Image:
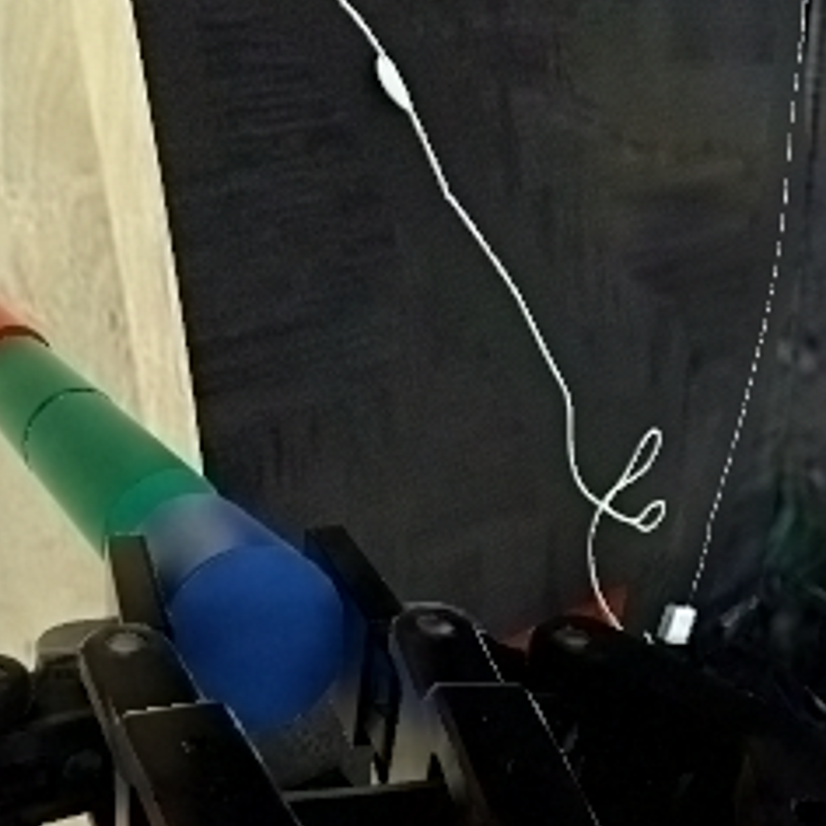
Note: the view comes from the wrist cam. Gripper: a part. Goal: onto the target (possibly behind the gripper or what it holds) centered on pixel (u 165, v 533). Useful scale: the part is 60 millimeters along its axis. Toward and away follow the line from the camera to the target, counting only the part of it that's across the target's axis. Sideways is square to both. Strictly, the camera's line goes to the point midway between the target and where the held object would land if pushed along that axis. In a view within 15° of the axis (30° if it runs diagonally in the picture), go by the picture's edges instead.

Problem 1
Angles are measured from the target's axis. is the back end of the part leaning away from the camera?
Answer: no
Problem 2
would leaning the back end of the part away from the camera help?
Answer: yes
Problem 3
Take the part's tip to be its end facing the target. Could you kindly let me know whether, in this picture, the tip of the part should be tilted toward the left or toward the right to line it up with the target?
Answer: The tip should be tilted toward the left.
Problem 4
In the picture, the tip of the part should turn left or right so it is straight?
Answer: left
